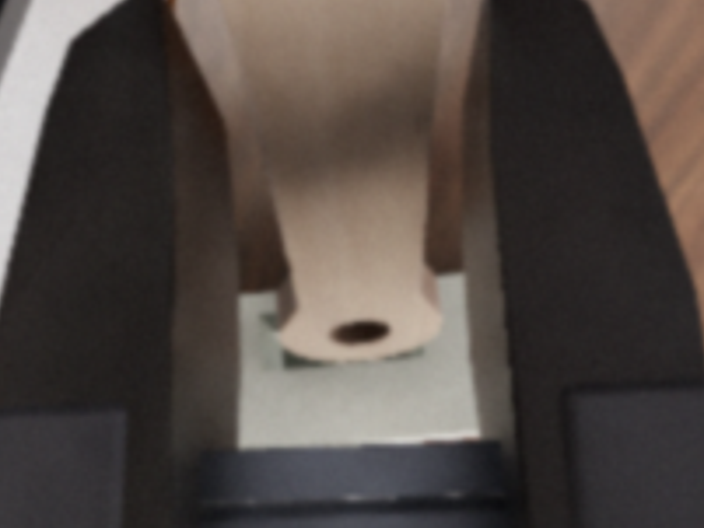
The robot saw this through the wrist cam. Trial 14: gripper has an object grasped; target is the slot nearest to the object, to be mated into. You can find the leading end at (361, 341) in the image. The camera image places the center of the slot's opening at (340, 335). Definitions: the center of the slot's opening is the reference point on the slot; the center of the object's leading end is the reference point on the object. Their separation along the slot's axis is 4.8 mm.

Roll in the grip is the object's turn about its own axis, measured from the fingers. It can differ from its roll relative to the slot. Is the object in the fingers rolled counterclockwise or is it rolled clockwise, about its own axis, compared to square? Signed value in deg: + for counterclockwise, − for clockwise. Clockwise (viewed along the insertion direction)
4

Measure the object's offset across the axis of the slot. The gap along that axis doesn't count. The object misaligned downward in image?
Yes

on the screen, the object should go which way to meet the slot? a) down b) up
b

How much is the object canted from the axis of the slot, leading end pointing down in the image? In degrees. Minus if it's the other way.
13

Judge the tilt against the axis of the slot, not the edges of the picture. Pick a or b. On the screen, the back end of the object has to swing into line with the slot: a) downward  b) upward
a

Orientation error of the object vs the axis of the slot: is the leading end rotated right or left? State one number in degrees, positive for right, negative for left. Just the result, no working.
1

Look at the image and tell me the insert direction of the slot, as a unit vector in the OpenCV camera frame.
[0.03, 0.12, 0.99]

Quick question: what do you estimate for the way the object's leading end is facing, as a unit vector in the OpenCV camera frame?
[0.05, 0.34, 0.94]

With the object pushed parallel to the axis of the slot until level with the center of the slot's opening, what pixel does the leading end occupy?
(361, 345)

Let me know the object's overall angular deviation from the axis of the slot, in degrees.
13°
